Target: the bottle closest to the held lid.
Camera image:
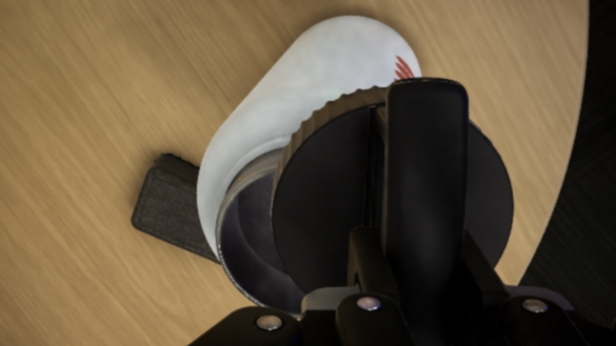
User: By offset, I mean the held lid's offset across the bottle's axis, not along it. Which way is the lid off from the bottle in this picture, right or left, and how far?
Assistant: Right, 22.8 mm
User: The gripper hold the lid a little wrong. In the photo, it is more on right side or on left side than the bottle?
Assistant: Right side
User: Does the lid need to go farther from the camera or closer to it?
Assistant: Farther from the camera, by 27.5 mm.
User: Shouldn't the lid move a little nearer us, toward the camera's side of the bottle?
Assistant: No
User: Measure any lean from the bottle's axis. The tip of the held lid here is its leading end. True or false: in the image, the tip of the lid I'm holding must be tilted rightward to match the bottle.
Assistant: True
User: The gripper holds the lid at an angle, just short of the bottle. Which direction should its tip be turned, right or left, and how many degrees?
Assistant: Right, 8.9 degrees
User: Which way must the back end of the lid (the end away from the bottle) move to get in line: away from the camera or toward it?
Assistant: Away from the camera
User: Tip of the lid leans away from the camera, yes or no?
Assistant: Yes
